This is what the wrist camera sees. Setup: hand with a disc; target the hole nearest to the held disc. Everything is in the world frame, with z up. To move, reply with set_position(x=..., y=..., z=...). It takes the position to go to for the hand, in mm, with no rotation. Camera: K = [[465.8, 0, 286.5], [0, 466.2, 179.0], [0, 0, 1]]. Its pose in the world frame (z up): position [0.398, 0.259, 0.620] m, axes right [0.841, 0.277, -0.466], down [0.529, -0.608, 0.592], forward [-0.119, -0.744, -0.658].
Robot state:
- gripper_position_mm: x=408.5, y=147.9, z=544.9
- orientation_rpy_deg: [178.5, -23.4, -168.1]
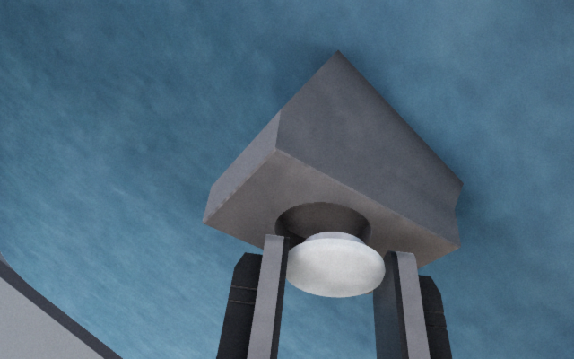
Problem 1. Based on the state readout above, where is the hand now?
x=408.5, y=147.9, z=544.9
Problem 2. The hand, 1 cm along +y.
set_position(x=408.5, y=157.9, z=544.9)
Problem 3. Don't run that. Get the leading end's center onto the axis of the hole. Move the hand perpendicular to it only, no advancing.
set_position(x=406.9, y=141.6, z=545.6)
